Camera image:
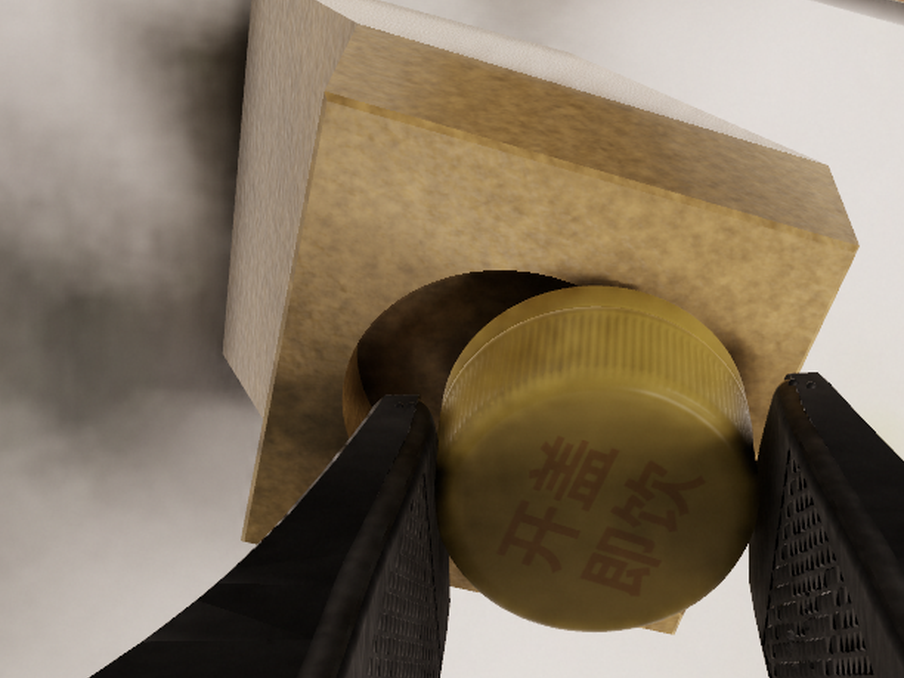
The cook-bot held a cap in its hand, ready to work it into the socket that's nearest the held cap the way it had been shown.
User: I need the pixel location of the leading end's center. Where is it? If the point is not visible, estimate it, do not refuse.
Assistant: (594, 420)
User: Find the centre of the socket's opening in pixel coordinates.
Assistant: (507, 415)
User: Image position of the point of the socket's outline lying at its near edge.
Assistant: (511, 270)
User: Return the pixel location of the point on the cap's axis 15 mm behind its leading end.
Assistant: (597, 508)
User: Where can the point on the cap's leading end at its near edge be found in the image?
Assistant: (604, 284)
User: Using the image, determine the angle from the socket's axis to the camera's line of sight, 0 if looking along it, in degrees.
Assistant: 35.1 degrees
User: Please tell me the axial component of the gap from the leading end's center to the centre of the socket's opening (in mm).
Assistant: 3.8 mm
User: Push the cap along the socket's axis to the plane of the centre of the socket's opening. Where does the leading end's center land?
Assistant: (594, 399)
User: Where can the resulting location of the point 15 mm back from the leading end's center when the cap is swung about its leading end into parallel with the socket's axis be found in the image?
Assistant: (595, 513)
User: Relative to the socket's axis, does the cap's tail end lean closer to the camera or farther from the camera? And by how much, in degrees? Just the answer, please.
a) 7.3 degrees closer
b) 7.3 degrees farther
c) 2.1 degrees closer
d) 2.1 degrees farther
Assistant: c
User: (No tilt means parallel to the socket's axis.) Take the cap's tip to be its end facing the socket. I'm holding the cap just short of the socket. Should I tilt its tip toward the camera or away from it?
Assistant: Toward the camera.
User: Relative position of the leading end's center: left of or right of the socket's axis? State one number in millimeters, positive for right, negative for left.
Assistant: +9.1
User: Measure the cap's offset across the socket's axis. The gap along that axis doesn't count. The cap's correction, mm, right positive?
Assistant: -9.1 mm
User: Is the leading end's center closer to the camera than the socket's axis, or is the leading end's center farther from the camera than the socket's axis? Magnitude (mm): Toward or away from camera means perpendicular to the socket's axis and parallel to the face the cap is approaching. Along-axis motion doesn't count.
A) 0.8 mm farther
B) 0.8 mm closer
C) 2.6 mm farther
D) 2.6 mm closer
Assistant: D
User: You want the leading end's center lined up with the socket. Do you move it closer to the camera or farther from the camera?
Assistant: farther
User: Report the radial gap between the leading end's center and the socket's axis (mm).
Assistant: 9.5 mm
